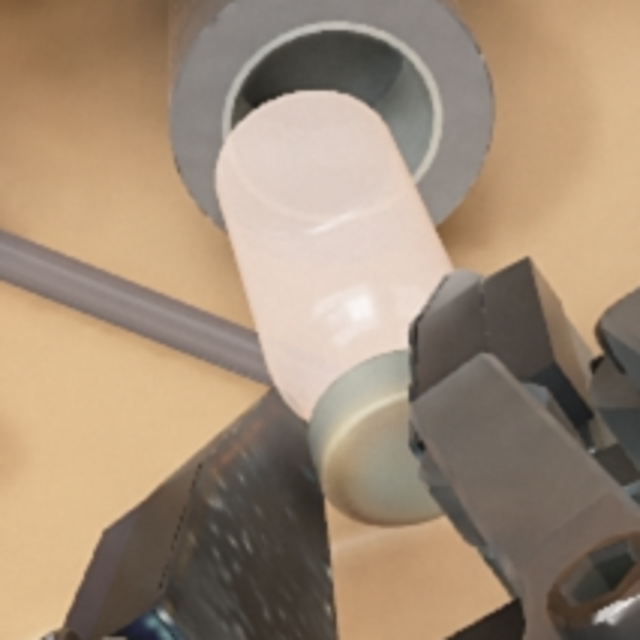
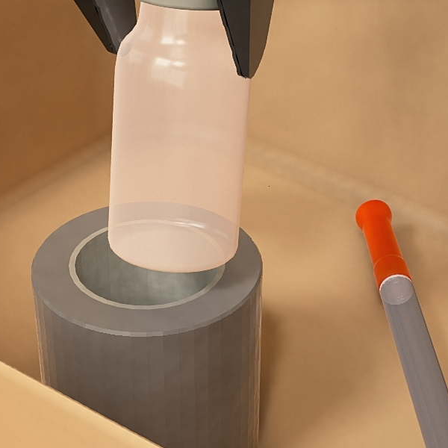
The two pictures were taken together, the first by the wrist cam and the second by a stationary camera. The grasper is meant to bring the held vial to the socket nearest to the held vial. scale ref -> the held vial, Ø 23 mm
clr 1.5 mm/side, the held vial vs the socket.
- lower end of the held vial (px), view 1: [302, 161]
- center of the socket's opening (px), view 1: [332, 125]
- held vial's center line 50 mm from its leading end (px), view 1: [411, 450]
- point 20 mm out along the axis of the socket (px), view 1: [348, 198]
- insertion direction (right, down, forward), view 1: [-0.03, -0.43, 0.90]
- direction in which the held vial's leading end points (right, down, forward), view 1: [-0.18, -0.57, 0.80]
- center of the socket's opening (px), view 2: [147, 262]
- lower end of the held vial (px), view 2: [172, 250]
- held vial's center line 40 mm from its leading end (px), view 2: [186, 29]
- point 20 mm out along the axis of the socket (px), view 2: [143, 167]
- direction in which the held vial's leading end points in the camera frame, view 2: [-0.08, 0.92, 0.39]
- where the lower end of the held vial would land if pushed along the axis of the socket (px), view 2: [173, 268]
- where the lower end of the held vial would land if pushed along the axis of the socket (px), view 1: [299, 147]
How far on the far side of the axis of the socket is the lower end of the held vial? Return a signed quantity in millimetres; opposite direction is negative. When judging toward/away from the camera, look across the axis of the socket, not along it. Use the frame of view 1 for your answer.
2
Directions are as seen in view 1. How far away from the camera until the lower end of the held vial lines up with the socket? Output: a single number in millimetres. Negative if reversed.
-2
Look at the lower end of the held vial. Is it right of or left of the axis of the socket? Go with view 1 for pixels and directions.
left
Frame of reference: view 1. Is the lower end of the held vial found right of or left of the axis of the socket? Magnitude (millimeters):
left, 5 mm
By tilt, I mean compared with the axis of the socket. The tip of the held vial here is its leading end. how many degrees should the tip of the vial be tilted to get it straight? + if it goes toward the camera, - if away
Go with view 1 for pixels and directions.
-11.4°
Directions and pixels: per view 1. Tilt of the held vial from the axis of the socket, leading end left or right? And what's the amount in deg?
left, 6.5°
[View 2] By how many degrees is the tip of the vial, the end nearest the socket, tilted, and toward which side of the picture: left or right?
4.6° to the left
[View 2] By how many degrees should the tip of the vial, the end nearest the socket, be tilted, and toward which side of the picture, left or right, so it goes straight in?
4.6° to the right
